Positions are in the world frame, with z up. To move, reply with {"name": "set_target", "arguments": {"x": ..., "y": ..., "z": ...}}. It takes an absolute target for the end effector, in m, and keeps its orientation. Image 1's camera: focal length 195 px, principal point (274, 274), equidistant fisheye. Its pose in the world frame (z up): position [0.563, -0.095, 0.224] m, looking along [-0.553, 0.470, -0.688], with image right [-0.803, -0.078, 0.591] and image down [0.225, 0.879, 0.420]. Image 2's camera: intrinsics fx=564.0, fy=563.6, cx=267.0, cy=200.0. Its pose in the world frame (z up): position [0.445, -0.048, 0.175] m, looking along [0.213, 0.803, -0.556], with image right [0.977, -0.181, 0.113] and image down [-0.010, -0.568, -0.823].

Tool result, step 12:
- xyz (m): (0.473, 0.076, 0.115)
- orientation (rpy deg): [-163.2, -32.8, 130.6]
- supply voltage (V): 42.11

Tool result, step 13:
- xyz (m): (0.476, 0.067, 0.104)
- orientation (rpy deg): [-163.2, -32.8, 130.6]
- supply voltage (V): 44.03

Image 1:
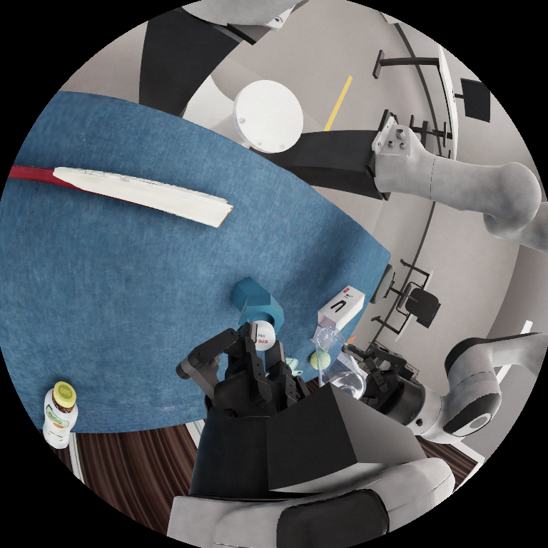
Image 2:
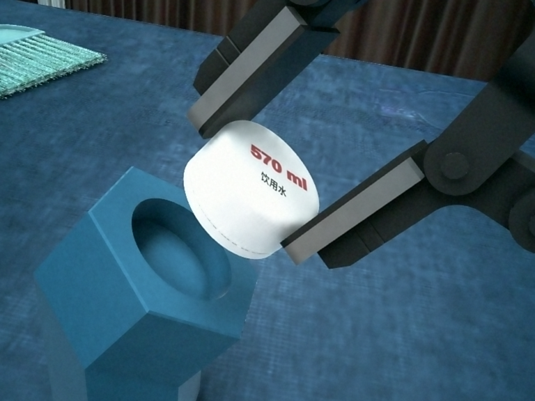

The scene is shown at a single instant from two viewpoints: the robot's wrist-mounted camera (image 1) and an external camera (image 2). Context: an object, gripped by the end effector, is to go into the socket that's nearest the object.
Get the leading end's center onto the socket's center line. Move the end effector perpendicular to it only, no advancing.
{"name": "set_target", "arguments": {"x": 0.476, "y": 0.069, "z": 0.104}}
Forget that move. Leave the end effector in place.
{"name": "set_target", "arguments": {"x": 0.476, "y": 0.067, "z": 0.104}}
